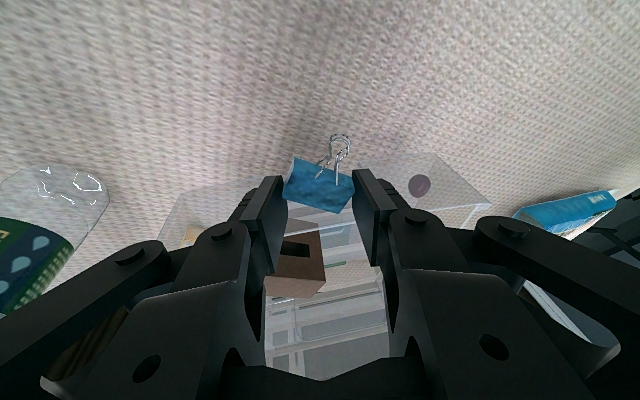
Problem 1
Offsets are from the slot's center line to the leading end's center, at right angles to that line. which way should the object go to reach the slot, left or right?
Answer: right
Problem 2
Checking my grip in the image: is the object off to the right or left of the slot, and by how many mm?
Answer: Left, 3.5 mm
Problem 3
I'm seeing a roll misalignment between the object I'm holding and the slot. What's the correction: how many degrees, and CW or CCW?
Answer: 4° CCW
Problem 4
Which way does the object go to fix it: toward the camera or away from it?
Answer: Away from the camera, 20.4 mm.
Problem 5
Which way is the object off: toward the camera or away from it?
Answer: Toward the camera, 20.4 mm.
